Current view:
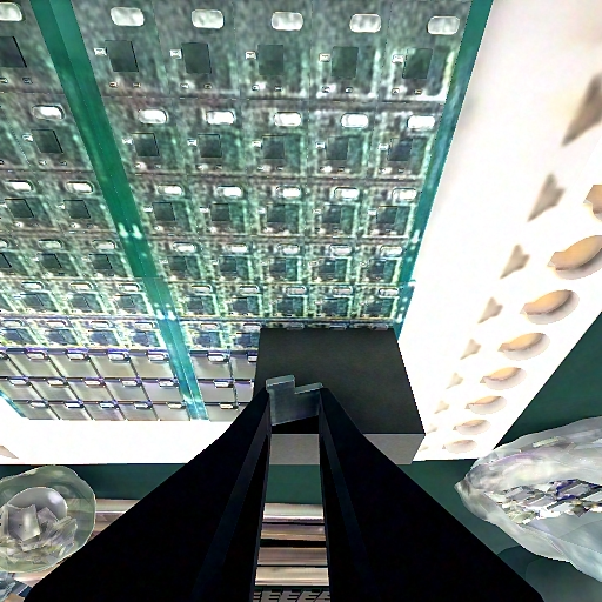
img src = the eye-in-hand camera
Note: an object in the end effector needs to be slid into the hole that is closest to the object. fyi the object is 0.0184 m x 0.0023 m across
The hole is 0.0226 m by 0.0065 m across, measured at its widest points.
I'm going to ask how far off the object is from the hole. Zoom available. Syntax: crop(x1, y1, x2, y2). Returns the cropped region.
crop(230, 350, 370, 490)
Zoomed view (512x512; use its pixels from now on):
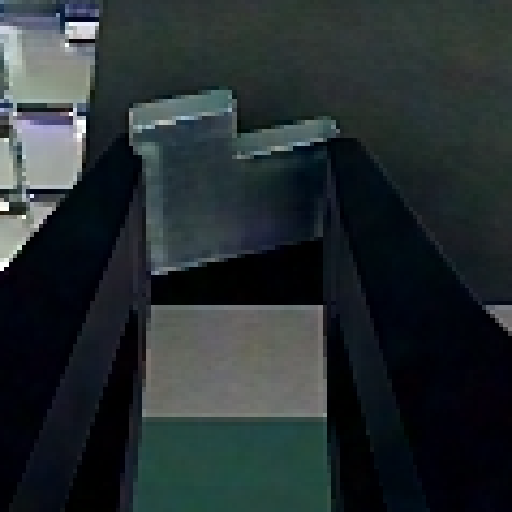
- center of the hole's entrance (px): [275, 245]
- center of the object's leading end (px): [237, 248]
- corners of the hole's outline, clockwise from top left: [162, 215], [387, 215], [393, 276], [158, 276]
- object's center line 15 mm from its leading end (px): [237, 138]
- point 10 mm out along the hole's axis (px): [277, 188]
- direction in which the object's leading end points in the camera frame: [-0.01, 0.84, 0.55]
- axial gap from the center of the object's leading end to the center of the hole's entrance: 3.7 mm
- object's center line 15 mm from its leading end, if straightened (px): [237, 157]
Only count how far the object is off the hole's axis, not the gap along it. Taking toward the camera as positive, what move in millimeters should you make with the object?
-2.5 mm
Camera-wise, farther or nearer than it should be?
Nearer
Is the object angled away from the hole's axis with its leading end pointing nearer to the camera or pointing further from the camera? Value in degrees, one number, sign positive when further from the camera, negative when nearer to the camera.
-8
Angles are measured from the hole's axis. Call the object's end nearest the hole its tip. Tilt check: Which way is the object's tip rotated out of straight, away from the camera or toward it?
The tip is rotated 8° toward the camera.
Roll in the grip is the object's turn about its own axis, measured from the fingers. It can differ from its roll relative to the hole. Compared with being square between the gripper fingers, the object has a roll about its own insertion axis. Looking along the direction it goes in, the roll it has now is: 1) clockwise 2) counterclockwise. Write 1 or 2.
2
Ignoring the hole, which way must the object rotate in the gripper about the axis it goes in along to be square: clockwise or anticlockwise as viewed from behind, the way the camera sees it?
clockwise
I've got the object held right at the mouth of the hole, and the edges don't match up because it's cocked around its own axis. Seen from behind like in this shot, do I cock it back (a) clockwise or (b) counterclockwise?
a
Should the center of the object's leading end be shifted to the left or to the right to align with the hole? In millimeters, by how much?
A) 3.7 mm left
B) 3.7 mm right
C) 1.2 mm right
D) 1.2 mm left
B
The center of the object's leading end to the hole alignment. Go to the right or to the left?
right
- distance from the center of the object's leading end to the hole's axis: 4.4 mm
